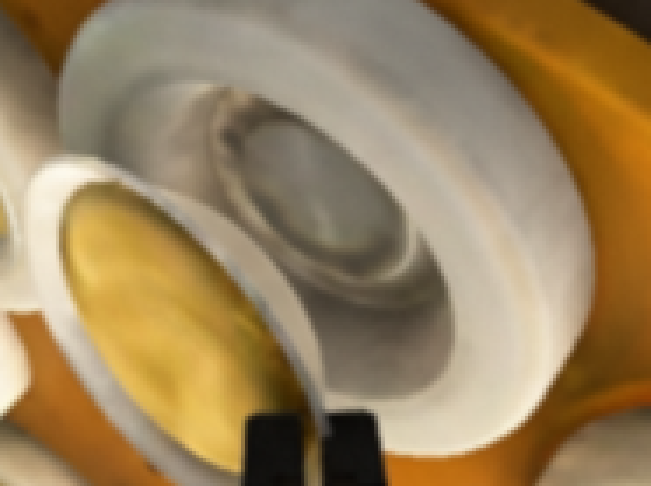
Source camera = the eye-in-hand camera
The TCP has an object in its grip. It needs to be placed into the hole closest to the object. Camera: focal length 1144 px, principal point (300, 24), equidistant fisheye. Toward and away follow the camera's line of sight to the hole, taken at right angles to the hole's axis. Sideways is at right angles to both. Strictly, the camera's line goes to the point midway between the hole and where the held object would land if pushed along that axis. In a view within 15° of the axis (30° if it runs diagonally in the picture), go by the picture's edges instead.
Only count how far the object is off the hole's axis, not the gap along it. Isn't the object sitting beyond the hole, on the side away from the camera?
Yes
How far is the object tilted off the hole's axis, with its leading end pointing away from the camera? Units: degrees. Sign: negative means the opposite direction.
1
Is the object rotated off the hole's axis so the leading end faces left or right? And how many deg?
Right, 8°
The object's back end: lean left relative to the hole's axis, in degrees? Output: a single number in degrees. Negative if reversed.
8
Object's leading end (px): (221, 310)
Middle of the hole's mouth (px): (277, 255)
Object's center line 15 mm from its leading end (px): (158, 357)
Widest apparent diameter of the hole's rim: 402 px
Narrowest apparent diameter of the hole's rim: 214 px
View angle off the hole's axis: 58°
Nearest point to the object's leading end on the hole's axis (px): (235, 298)
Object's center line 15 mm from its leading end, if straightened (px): (166, 366)
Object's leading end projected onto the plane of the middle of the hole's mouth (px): (262, 268)
